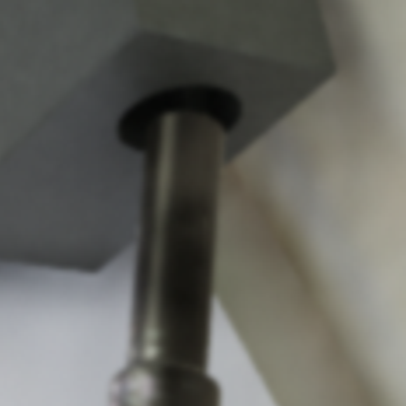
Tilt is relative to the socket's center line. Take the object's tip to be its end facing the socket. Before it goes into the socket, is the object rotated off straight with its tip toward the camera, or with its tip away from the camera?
It's rotated with its tip away from the camera.
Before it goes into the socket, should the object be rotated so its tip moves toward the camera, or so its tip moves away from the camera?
It should be rotated so its tip moves toward the camera.
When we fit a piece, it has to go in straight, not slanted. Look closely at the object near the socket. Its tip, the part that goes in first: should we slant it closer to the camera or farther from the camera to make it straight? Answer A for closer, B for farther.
A
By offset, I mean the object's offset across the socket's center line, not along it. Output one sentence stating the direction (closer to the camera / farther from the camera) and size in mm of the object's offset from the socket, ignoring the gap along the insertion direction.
The object is 2.7 mm closer to the camera.
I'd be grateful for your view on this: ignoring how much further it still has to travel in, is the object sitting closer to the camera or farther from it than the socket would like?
closer
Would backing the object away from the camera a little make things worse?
No
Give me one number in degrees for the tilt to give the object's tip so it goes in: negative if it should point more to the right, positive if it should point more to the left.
+15°
